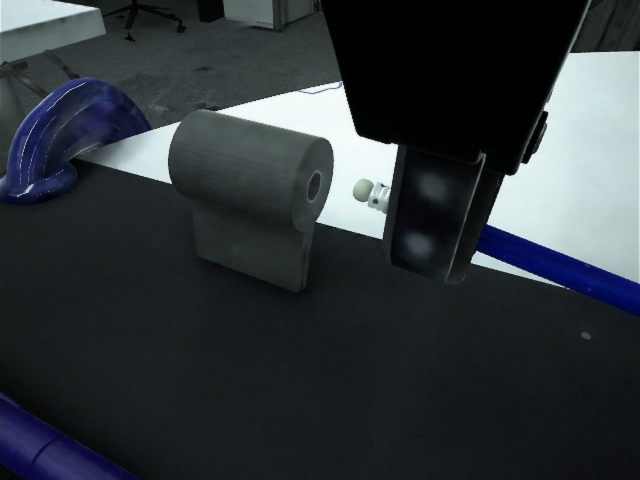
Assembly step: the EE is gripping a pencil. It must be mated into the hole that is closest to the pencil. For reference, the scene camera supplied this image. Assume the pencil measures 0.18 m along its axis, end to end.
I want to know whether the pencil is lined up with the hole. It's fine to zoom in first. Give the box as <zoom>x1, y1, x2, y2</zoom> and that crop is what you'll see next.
<zoom>300, 140, 410, 250</zoom>
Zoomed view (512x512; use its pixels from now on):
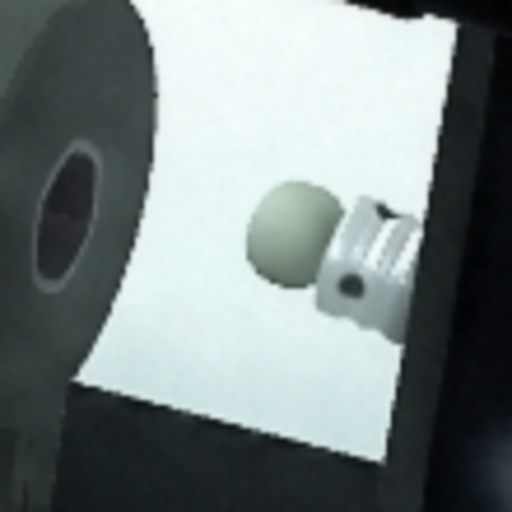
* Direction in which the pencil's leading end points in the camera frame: [-0.88, -0.39, 0.25]
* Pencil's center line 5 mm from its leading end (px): (330, 248)
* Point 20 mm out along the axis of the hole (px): (382, 305)
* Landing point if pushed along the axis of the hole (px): (68, 168)

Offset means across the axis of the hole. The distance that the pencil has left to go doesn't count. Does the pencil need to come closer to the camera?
No.

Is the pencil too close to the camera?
Yes.

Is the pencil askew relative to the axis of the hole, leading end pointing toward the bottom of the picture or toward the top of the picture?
Up
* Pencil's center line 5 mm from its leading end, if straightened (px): (333, 239)
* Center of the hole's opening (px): (66, 217)
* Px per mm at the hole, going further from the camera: 6.1
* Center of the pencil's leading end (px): (250, 217)
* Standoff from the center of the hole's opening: 11.6 mm
